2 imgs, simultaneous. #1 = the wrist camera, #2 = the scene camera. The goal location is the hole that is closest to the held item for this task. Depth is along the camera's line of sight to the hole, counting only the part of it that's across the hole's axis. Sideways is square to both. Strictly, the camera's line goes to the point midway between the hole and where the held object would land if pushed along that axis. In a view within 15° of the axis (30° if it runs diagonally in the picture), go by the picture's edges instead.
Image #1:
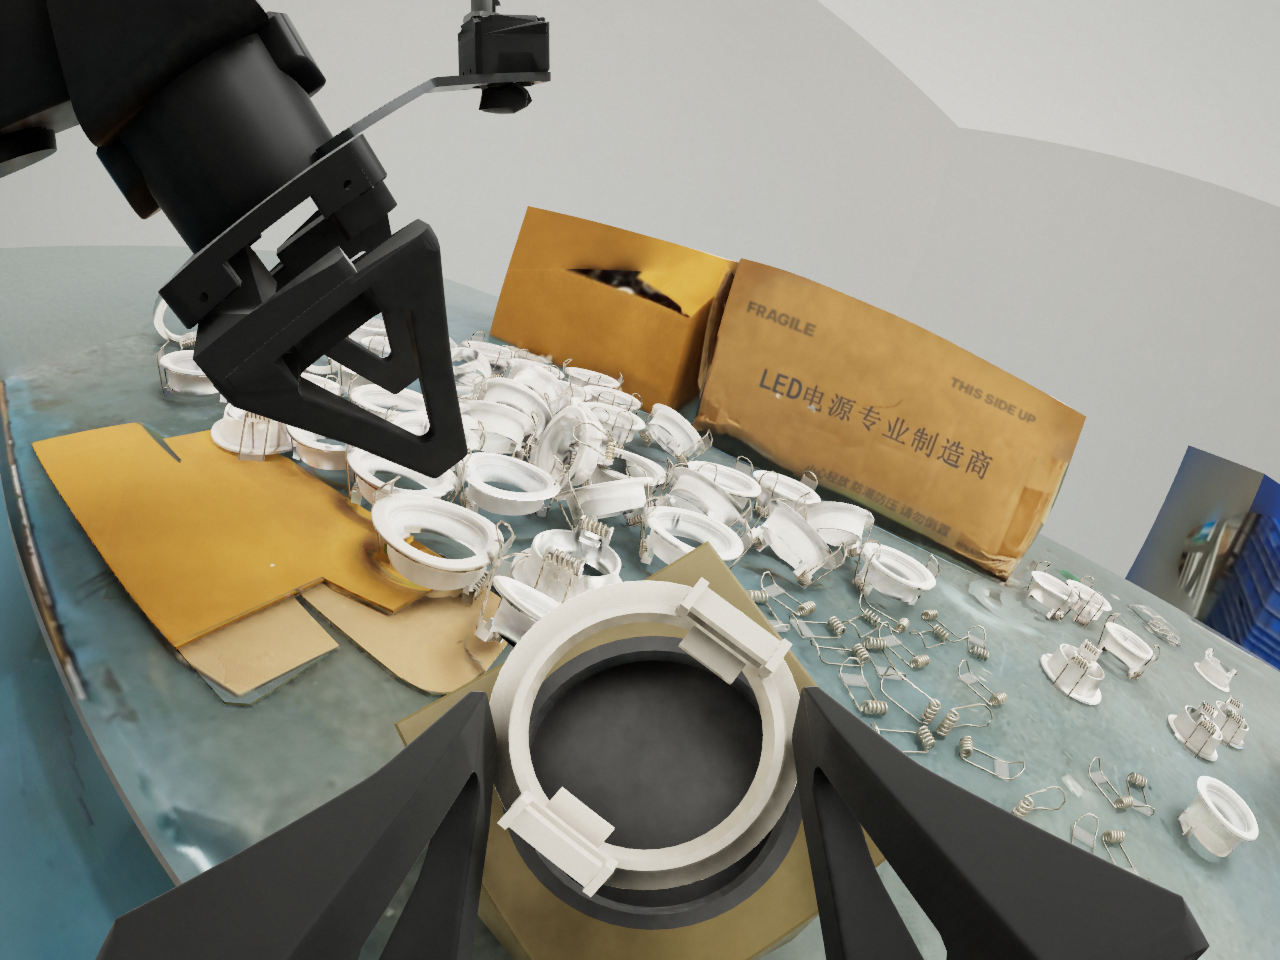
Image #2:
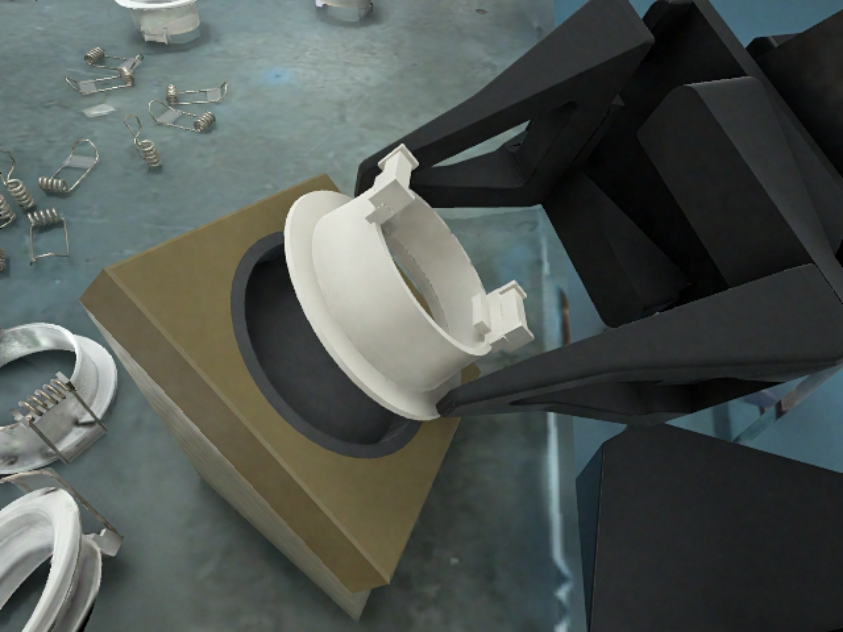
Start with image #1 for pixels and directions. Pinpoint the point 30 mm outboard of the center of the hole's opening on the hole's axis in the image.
(654, 777)
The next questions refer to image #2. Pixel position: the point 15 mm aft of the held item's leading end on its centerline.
(429, 272)
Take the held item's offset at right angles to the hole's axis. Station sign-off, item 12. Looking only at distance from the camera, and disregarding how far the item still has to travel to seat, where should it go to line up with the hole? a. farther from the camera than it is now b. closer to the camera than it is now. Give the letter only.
a
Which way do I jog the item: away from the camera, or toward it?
away
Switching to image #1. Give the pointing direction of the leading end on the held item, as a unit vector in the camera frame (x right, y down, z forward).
[-0.01, 0.39, 0.92]
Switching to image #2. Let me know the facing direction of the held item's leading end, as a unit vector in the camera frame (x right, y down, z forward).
[-0.78, 0.46, 0.42]
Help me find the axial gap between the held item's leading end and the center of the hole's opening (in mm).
23
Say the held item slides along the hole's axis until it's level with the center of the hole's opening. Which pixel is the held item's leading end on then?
(323, 341)
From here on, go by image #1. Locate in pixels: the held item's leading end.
(645, 735)
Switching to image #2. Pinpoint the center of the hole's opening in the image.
(345, 336)
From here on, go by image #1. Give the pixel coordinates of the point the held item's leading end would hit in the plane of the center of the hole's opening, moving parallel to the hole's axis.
(646, 745)
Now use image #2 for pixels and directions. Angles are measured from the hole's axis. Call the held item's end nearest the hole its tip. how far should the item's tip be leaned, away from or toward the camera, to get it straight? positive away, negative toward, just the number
+7°
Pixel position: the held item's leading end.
(381, 302)
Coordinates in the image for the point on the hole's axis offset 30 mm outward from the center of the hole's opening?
(421, 285)
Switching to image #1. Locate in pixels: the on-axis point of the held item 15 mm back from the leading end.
(646, 737)
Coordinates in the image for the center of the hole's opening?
(653, 781)
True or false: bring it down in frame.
True
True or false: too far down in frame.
False
